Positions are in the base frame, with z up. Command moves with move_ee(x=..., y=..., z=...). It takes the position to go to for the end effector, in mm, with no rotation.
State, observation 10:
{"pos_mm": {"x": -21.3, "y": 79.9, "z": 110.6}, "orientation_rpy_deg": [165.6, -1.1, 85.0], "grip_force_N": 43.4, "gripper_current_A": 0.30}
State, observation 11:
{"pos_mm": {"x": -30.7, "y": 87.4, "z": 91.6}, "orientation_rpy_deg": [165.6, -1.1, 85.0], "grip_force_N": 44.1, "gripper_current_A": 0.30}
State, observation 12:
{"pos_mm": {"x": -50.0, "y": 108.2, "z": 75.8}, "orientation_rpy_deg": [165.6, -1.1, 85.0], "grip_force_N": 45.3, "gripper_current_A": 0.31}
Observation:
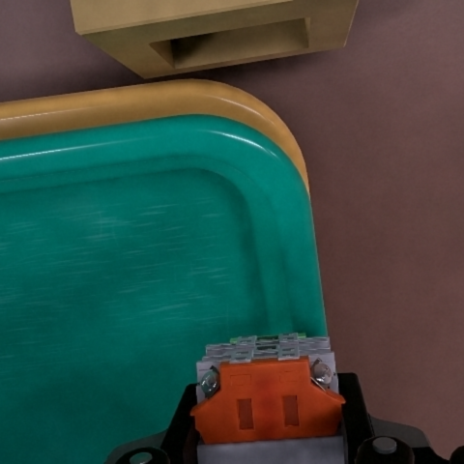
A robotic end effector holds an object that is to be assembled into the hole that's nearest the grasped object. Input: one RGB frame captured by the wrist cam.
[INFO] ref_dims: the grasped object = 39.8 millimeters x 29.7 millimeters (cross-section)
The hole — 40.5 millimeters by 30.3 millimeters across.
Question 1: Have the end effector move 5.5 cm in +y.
move_ee(x=-50.0, y=163.2, z=75.8)

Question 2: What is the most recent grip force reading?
45.3 N

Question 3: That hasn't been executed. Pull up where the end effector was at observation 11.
{"x": -30.7, "y": 87.4, "z": 91.6}
